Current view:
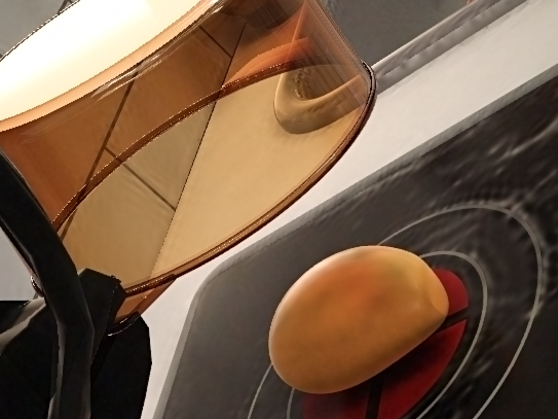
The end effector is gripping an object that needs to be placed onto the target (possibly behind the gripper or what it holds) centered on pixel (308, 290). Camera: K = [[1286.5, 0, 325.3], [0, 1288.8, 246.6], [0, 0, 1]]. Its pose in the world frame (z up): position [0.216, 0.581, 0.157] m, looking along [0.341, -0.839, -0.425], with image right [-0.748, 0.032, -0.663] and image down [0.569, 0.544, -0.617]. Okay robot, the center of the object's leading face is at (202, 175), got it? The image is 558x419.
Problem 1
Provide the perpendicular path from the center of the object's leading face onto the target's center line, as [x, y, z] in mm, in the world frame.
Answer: [3.3, 0.2, 0.0]

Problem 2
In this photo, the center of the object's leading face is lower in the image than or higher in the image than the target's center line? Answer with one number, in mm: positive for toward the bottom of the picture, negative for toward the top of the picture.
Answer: -3.1

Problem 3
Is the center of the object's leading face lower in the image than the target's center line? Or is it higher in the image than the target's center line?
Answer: higher

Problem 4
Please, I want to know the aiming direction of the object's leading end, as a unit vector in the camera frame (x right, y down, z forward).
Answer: [0.48, 0.76, 0.43]

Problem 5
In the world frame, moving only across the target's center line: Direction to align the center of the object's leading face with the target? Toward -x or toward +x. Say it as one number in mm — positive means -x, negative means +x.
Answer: -3.3

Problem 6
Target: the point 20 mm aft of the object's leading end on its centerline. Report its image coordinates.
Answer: (151, 98)

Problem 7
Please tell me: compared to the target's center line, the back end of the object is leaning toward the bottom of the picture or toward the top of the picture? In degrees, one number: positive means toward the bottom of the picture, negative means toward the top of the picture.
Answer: -13.4

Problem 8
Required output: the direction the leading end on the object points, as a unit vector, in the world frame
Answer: [0.22, 0.07, -0.97]

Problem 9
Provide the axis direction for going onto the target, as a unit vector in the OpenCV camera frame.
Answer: [0.66, 0.62, 0.42]

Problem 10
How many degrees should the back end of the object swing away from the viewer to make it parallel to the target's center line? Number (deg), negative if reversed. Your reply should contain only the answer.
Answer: 1.4

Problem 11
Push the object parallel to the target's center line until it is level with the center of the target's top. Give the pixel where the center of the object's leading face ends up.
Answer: (318, 281)
